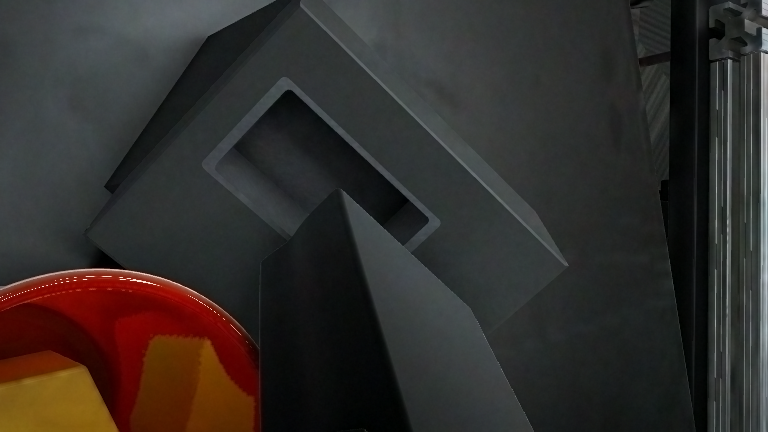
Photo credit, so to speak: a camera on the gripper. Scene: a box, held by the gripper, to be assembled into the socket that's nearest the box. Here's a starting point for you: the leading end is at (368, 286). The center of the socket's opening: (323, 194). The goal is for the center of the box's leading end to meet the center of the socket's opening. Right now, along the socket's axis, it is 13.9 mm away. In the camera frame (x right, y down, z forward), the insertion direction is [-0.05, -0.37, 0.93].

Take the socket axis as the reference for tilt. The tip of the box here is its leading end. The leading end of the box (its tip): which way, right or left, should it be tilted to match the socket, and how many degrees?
Right, 5.1°
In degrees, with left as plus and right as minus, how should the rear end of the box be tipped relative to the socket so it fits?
+5.1°
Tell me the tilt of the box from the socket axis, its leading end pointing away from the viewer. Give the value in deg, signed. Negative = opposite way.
1.1
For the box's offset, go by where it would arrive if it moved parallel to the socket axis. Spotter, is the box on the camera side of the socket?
No
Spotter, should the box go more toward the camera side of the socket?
Yes
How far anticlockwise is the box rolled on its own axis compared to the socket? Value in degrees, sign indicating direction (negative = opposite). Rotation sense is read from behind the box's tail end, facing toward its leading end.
-1.1
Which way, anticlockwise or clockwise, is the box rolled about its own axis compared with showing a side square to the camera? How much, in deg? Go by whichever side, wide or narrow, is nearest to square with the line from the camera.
Anticlockwise, 30.3°
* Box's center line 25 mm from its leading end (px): (381, 332)
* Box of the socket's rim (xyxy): [211, 87, 431, 290]
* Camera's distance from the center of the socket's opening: 21.4 cm
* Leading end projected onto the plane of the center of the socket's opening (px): (366, 263)
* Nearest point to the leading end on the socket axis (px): (322, 213)
